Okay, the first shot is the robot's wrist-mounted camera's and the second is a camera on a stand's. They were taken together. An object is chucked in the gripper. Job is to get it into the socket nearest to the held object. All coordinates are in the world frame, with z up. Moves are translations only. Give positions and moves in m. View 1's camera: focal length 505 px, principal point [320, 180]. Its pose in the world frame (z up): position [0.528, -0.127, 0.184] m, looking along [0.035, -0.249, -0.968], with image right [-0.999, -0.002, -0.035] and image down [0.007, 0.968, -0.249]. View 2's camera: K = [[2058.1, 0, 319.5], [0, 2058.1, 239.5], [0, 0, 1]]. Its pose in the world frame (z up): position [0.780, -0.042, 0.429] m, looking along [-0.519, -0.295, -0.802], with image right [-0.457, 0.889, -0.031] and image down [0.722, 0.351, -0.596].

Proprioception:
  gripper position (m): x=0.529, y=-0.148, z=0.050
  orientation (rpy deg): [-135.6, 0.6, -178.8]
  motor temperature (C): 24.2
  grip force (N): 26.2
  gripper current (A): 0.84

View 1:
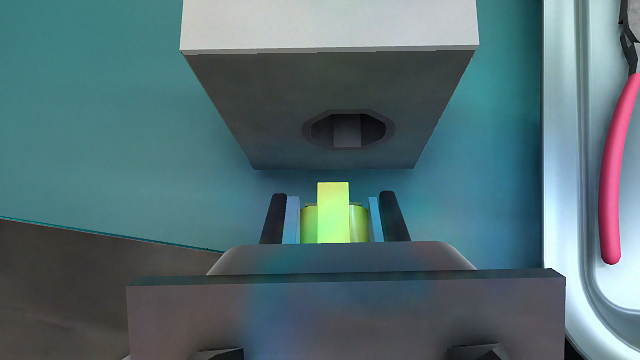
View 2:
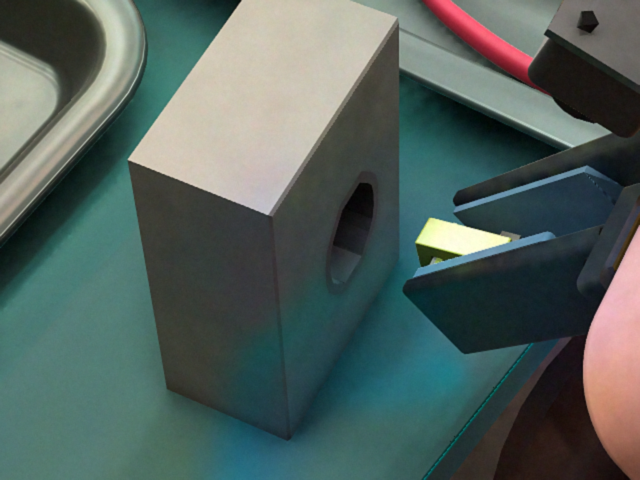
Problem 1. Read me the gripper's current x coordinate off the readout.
0.529

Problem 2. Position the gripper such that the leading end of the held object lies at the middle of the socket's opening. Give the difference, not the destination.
x=-0.004, y=-0.022, z=-0.006
